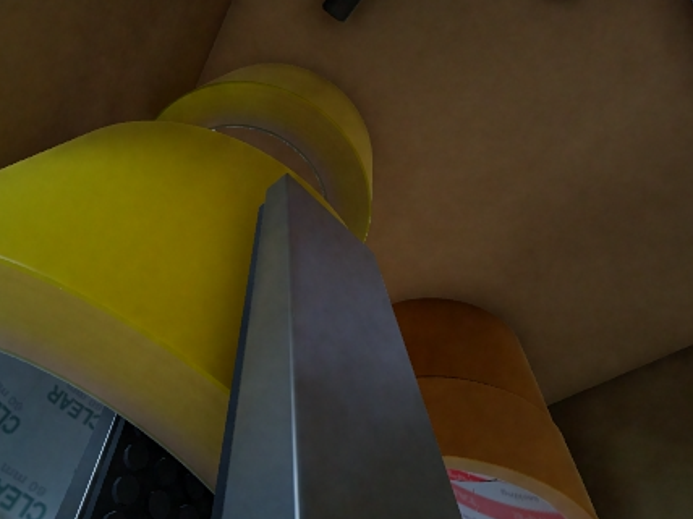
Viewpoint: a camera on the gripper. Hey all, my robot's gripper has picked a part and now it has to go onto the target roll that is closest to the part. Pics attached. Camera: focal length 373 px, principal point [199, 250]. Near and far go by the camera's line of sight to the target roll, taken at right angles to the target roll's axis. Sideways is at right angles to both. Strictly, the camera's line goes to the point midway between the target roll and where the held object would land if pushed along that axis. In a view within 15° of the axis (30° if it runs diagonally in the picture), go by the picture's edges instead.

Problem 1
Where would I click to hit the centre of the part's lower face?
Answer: [177, 308]

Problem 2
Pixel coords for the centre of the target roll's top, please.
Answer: [238, 212]

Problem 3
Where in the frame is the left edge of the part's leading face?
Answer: [26, 210]

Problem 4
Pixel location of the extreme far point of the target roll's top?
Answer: [190, 285]

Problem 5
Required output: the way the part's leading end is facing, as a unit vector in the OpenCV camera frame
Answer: [0.35, -0.50, 0.79]

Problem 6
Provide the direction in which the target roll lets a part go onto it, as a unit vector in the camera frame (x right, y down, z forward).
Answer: [0.37, -0.51, 0.78]

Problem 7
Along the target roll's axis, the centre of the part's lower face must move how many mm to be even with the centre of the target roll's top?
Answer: 80 mm

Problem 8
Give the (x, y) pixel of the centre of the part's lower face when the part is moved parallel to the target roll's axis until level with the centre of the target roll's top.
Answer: [244, 205]

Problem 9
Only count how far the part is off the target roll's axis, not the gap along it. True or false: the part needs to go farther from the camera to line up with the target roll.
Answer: True

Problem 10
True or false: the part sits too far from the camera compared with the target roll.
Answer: False

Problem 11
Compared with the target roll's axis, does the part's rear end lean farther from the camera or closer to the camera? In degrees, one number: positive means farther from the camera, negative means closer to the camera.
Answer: -1
